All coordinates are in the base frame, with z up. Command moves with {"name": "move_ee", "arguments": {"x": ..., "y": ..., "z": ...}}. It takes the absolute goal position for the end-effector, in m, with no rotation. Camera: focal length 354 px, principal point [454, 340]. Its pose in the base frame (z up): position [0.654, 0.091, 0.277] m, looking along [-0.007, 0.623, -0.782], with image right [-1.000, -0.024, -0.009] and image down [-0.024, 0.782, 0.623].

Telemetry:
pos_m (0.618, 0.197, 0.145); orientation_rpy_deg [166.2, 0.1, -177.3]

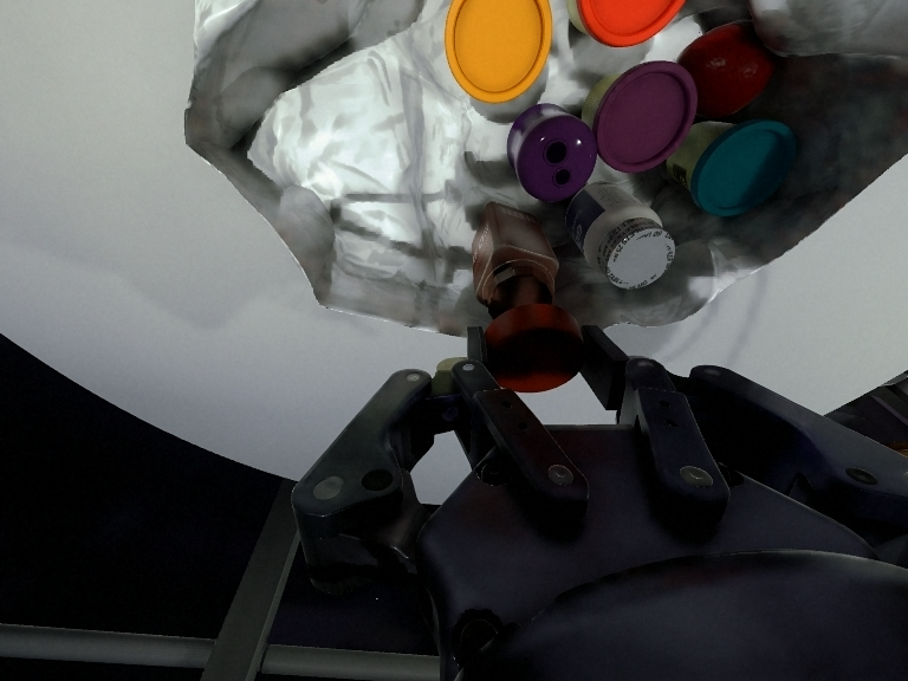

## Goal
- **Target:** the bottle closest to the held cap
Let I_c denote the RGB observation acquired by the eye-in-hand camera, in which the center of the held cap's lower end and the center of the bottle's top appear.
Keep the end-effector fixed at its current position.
{"name": "move_ee", "arguments": {"x": 0.618, "y": 0.197, "z": 0.145}}
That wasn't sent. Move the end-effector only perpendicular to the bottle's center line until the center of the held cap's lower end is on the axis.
{"name": "move_ee", "arguments": {"x": 0.615, "y": 0.204, "z": 0.145}}
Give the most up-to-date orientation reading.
[166.2, 0.1, -177.3]
